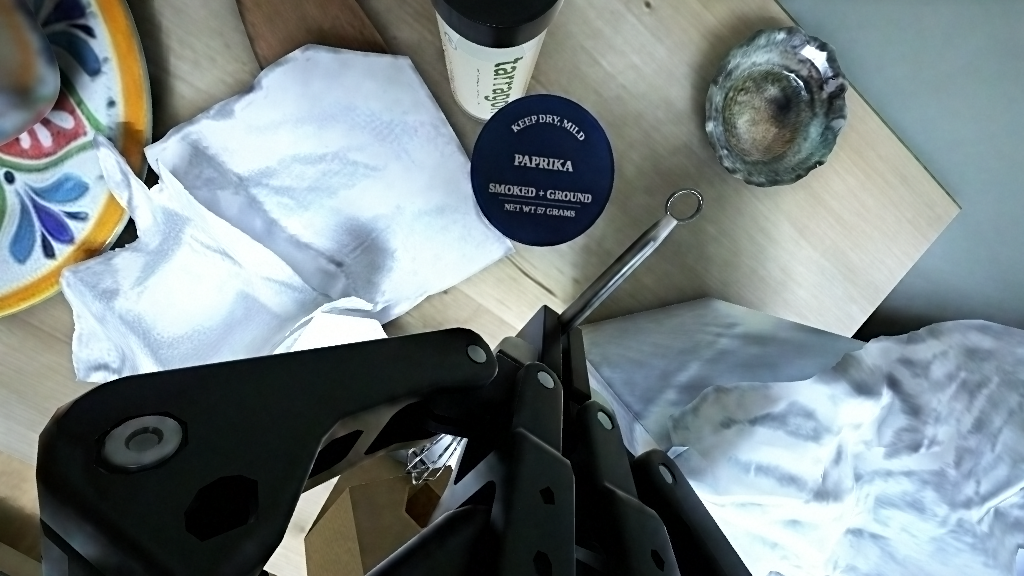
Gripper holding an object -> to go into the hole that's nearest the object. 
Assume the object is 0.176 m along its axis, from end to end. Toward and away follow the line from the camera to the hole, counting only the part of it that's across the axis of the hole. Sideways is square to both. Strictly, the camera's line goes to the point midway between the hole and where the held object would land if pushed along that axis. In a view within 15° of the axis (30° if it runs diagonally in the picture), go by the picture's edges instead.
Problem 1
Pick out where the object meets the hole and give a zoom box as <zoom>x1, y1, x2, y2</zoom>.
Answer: <zoom>300, 376, 500, 576</zoom>
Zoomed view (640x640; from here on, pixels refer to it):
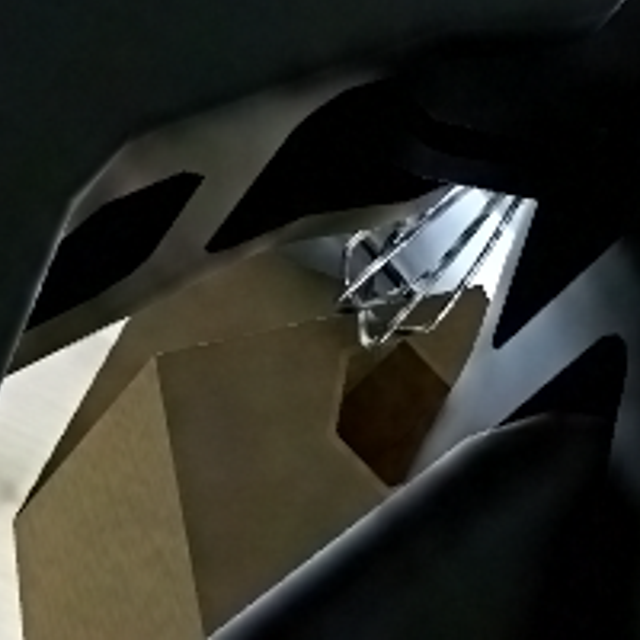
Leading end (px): x=361, y=313
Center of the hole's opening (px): x=398, y=410
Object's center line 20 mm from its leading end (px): x=420, y=255
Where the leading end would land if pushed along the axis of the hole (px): x=345, y=330

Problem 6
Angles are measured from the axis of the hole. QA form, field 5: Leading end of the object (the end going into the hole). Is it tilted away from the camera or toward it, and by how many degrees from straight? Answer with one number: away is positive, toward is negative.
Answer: 9°

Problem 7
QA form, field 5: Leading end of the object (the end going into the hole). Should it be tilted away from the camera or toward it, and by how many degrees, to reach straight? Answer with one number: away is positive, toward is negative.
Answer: -9°

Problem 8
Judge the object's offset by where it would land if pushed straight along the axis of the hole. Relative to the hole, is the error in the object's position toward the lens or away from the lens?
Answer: Away from the lens
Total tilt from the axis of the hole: 9°
